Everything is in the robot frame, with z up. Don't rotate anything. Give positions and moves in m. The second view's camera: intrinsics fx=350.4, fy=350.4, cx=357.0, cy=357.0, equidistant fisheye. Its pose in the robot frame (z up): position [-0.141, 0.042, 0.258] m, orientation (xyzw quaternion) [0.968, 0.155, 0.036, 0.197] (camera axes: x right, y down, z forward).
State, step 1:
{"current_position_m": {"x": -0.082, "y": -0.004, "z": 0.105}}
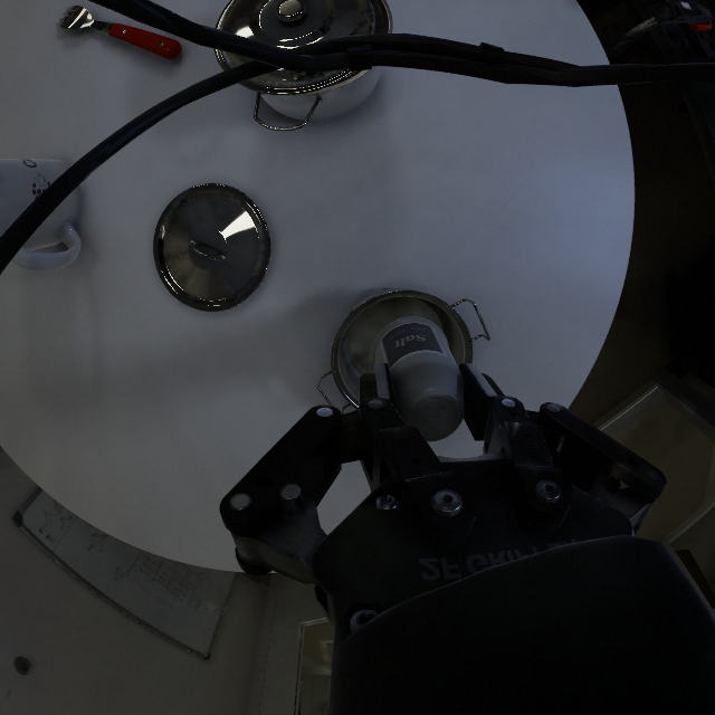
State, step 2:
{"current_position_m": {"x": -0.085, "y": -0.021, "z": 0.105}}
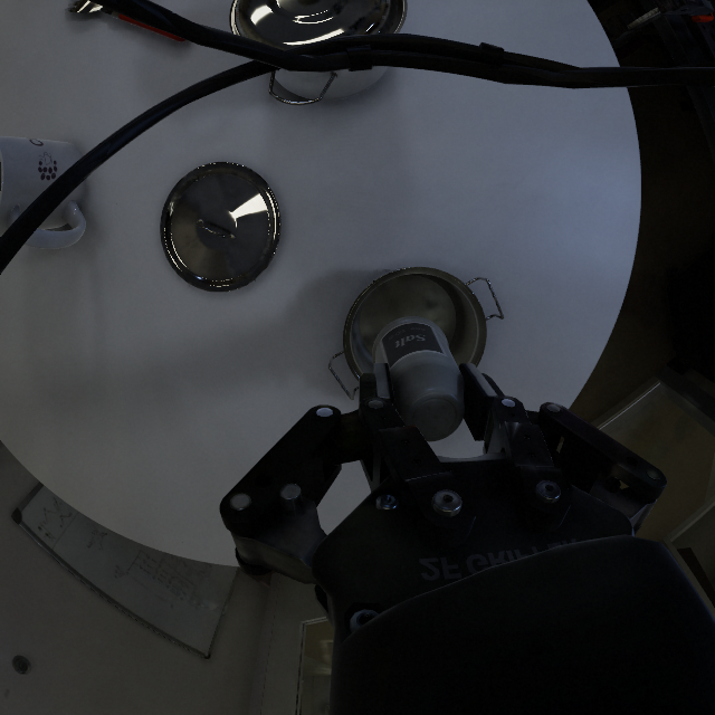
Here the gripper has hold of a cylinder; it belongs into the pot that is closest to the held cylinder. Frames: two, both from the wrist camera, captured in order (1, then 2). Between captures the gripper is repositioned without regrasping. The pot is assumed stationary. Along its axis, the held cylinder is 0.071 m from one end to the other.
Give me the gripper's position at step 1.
{"x": -0.082, "y": -0.004, "z": 0.105}
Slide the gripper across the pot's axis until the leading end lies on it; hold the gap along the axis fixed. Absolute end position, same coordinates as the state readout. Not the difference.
{"x": -0.076, "y": -0.021, "z": 0.105}
